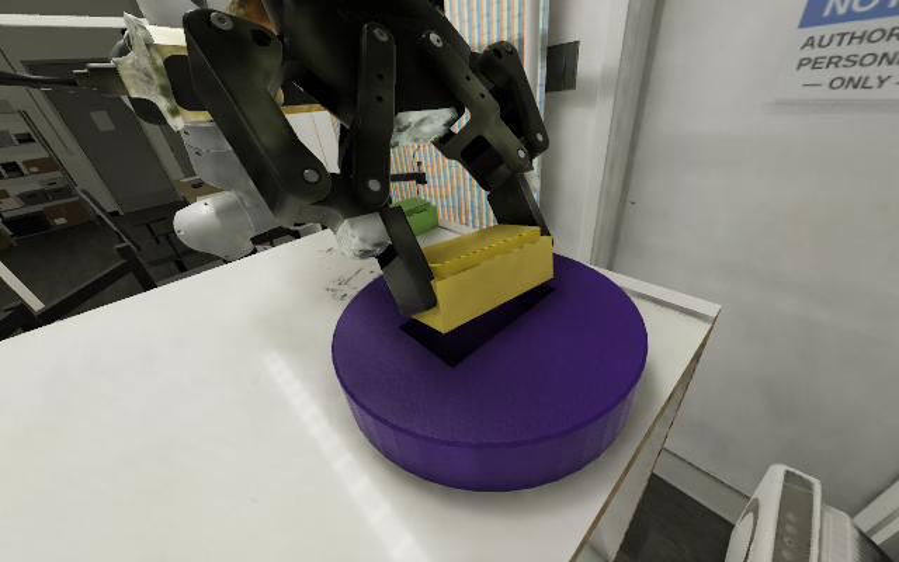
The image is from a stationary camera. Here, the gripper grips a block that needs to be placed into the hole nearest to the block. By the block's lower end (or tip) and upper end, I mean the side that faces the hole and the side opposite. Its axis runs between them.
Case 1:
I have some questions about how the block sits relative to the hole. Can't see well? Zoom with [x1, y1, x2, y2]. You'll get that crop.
[340, 130, 630, 420]
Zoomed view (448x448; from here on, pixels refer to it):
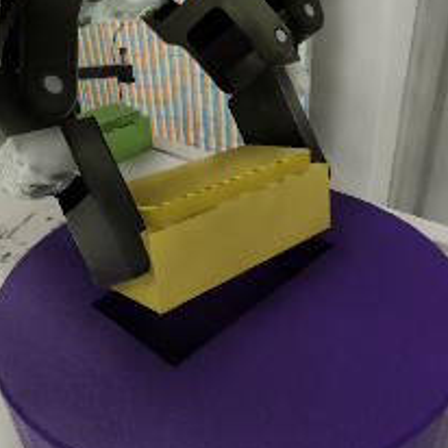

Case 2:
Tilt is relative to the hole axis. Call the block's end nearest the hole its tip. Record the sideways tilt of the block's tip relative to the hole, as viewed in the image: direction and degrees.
Right, 3.1°

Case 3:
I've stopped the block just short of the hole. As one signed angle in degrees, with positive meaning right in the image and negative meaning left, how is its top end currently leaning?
-3.1°

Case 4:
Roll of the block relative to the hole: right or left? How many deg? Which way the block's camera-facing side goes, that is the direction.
2.6 degrees left

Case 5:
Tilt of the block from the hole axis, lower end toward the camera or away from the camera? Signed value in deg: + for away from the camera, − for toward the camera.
-11.1

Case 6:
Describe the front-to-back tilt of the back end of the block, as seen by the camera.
Leaning away from the camera
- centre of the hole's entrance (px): (217, 273)
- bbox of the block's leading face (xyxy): [91, 210, 330, 314]
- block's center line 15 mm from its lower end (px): (209, 201)
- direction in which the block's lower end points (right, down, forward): [0.14, 0.93, 0.34]
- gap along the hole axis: 7.4 mm
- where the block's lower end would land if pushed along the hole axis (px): (216, 272)
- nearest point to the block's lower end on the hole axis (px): (216, 252)
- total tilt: 11.5 degrees
